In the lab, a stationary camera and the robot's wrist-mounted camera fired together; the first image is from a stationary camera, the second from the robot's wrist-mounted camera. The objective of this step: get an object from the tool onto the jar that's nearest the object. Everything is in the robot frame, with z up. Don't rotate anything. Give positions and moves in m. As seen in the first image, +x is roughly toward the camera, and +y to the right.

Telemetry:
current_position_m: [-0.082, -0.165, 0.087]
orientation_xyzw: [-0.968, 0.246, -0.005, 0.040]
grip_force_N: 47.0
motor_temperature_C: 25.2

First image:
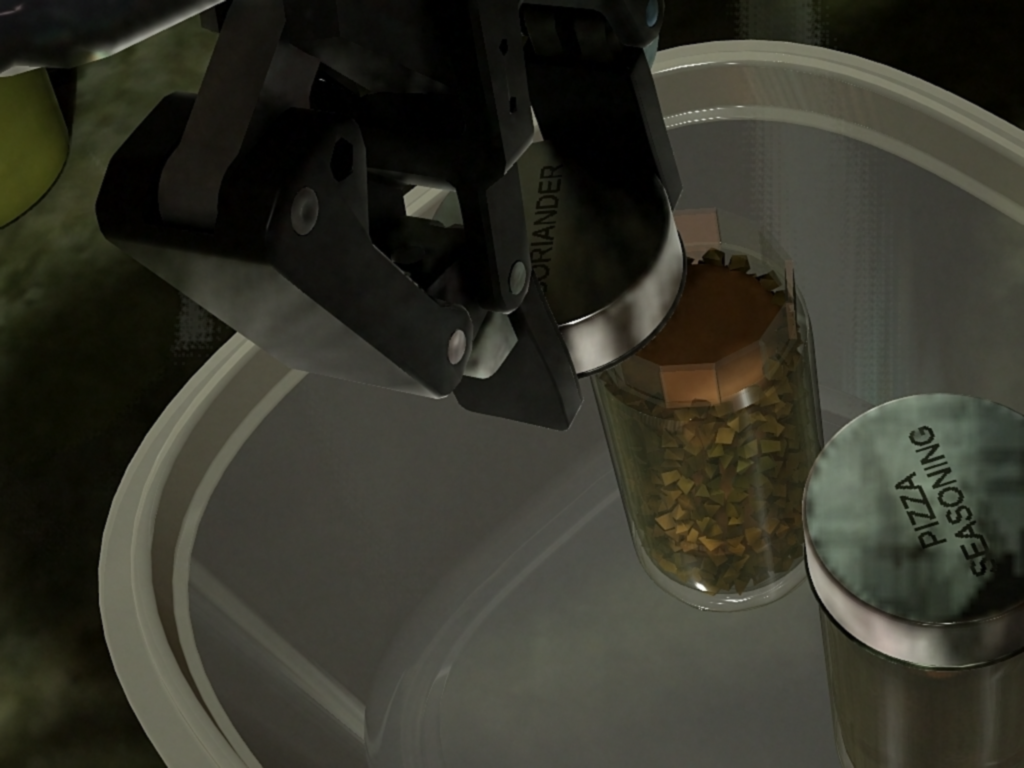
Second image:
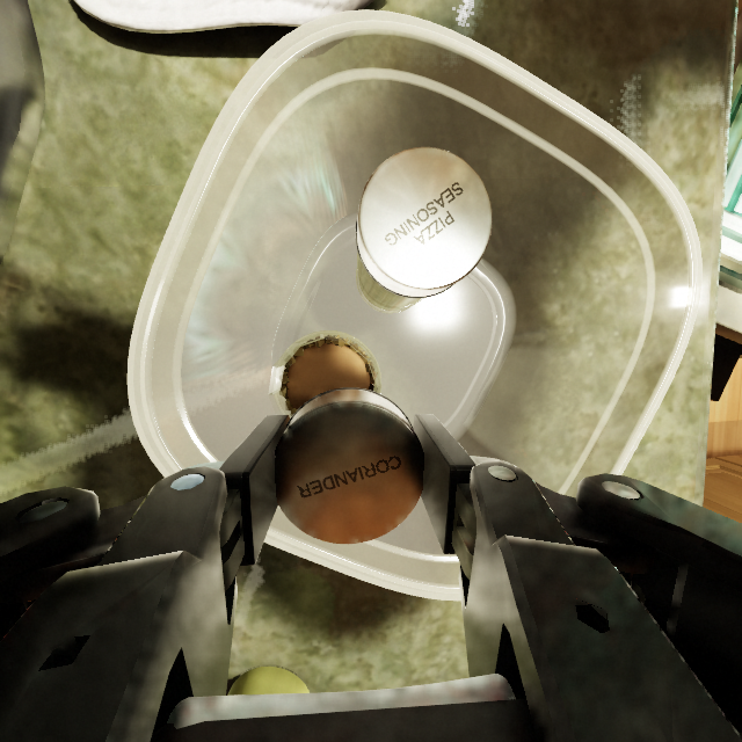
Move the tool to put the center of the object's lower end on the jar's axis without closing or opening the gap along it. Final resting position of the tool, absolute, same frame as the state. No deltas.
[-0.080, -0.143, 0.087]
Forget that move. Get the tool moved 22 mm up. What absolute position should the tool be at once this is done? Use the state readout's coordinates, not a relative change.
[-0.082, -0.165, 0.109]
